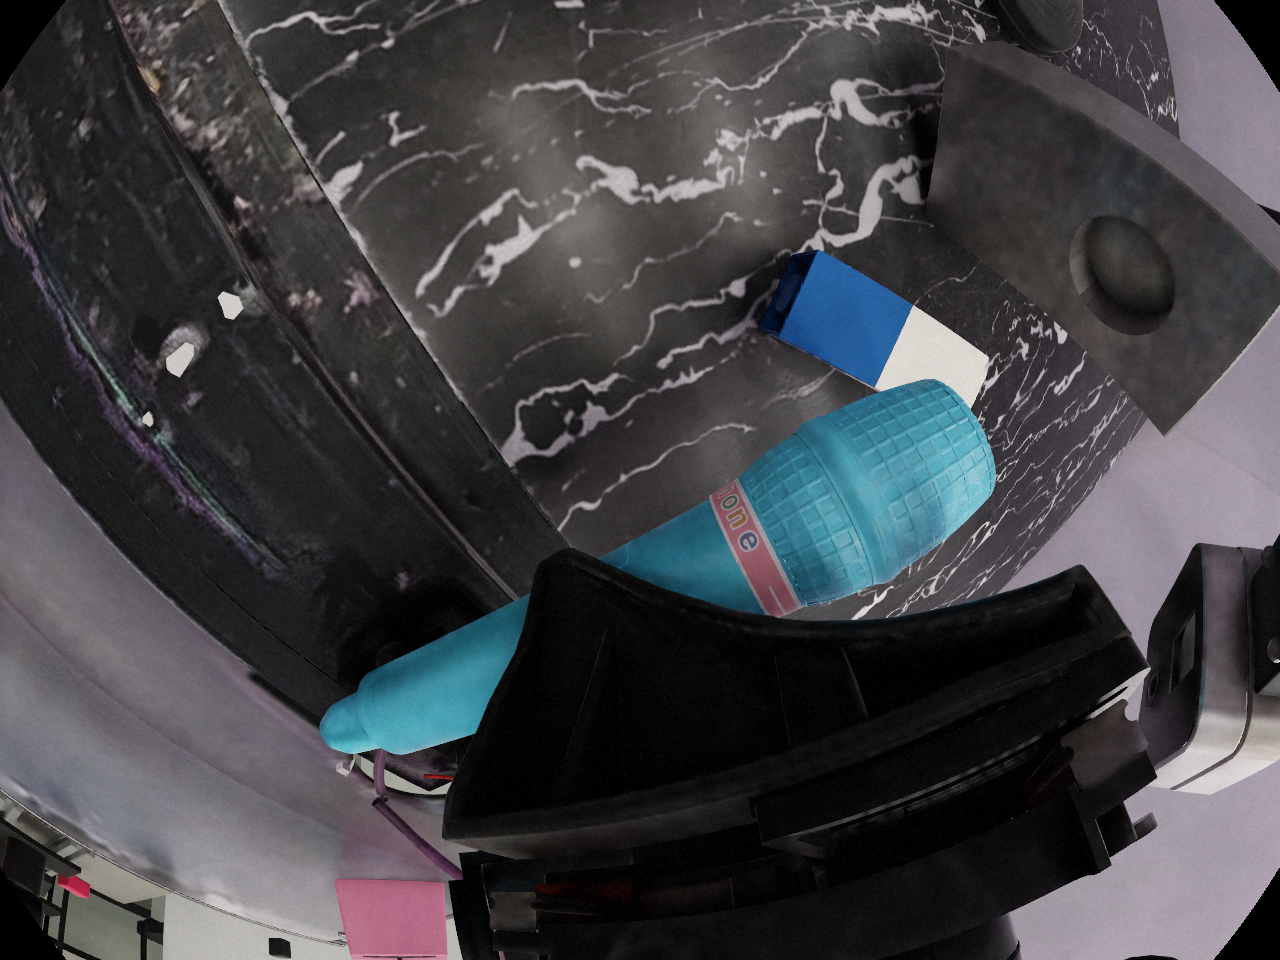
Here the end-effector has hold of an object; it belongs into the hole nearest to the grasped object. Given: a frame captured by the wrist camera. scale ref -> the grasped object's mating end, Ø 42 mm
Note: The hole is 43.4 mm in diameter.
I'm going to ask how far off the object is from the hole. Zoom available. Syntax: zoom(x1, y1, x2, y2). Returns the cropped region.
zoom(550, 90, 1280, 820)
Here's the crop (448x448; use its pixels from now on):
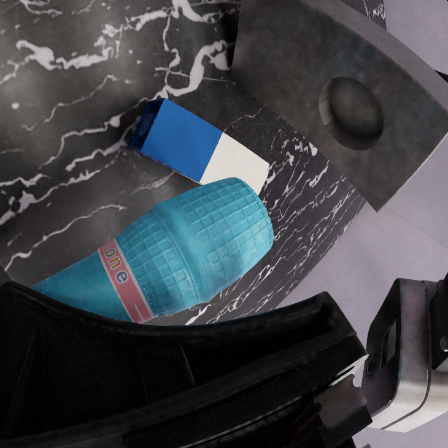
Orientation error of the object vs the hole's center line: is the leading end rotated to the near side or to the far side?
Near side
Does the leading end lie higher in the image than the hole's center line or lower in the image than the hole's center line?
Lower
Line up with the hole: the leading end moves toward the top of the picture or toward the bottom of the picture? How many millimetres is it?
Up, 3.1 mm
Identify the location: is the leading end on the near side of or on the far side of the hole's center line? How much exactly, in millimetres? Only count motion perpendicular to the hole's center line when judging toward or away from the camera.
Far side, 14.7 mm
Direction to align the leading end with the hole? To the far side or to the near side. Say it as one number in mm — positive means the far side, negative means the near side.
-14.7
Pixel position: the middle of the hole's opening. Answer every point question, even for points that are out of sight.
[350, 114]
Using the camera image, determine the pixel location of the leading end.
[252, 212]
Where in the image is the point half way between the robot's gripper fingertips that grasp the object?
[45, 303]
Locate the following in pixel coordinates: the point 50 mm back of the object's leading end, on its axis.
[155, 267]
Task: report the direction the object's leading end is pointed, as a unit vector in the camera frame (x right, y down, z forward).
[0.87, -0.47, -0.18]
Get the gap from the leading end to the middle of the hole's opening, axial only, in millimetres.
93.1 mm
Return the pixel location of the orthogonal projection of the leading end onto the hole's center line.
[263, 193]
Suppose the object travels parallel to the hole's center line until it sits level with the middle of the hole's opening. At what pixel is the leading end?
[339, 132]
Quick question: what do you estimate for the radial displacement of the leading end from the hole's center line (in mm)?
15.1 mm
